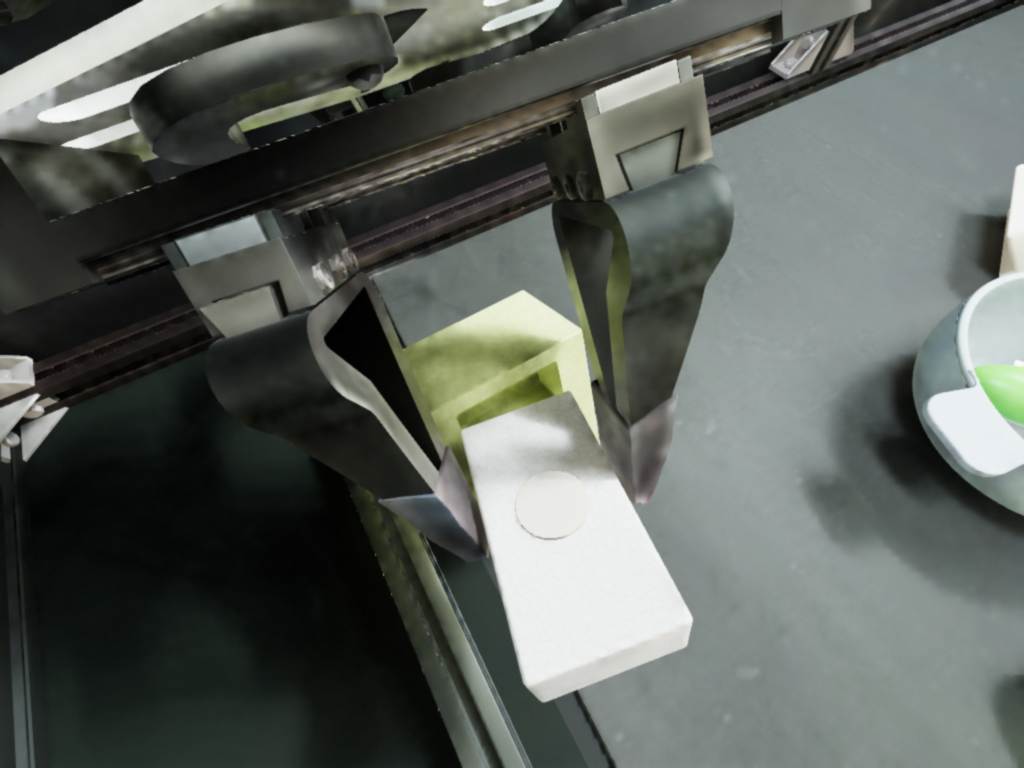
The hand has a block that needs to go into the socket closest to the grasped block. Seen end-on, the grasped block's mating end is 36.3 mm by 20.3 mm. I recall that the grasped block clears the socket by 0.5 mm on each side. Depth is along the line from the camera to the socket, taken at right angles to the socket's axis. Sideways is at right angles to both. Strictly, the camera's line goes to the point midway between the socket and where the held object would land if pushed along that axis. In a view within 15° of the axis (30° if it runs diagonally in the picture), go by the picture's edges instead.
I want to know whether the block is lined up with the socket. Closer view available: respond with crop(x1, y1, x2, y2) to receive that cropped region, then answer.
crop(370, 330, 790, 750)
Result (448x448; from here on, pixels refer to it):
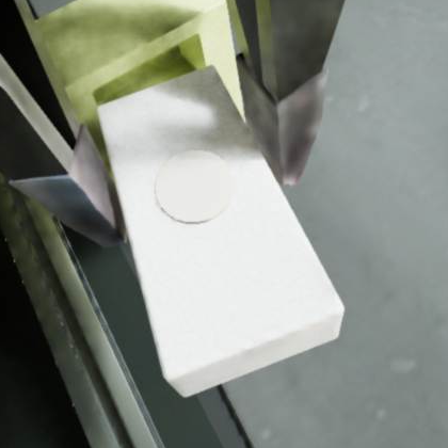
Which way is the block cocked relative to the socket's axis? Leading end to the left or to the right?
Right
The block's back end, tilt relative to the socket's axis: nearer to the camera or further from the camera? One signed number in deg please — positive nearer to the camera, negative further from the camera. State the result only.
-1
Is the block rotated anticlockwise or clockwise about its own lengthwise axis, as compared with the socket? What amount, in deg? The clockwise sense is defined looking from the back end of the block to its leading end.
Anticlockwise, 2°
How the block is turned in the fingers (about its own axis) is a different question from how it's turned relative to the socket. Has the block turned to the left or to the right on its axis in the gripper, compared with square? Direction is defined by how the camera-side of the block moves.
Right
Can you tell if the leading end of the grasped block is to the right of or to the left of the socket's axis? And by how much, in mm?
Left, 2.2 mm
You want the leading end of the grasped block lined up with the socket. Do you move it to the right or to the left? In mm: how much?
Right, 2.2 mm
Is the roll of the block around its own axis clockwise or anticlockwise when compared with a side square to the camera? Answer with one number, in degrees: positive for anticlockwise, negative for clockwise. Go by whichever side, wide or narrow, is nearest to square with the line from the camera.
-2
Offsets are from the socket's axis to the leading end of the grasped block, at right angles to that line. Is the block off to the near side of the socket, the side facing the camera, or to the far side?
far
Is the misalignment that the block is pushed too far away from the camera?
Yes
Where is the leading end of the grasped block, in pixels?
(161, 105)
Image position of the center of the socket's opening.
(154, 86)
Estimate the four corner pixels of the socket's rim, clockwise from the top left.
(91, 91), (199, 32), (209, 81), (111, 138)
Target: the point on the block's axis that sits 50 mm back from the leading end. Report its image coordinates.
(222, 263)
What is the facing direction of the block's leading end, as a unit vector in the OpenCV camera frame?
[-0.26, -0.65, 0.71]
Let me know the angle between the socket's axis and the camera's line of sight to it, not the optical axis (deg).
45°
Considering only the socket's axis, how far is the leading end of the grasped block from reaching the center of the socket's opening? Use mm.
6.0 mm
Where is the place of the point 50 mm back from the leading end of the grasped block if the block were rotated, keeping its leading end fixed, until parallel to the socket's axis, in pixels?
(269, 229)
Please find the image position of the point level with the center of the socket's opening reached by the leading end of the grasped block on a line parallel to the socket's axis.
(152, 94)
